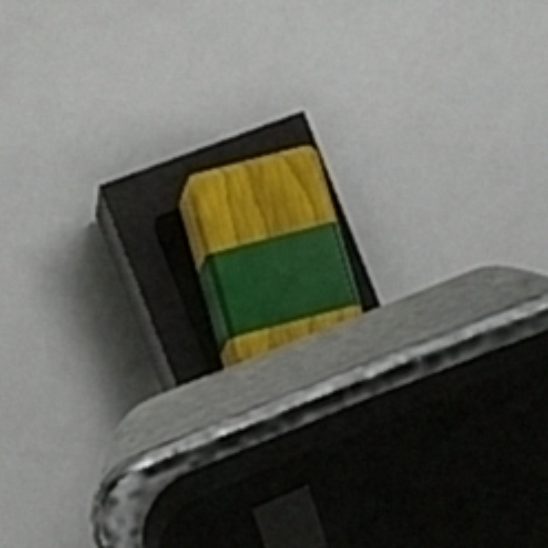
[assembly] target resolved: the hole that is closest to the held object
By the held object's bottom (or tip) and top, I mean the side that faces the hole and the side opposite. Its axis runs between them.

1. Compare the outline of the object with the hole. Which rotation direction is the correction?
Counterclockwise
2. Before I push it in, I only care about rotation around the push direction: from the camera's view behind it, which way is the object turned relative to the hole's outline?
Clockwise
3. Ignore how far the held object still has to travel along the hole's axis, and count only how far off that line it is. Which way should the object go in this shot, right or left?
It should go left.
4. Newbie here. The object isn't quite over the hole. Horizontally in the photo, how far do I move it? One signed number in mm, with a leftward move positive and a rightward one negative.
+2.7 mm
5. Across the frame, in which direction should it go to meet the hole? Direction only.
left
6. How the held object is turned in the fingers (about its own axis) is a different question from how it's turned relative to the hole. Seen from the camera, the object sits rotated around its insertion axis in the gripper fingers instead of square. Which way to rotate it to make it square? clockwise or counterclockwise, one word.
counterclockwise
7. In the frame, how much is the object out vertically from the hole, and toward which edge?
1.8 mm, toward the top edge
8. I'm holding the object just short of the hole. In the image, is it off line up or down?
up
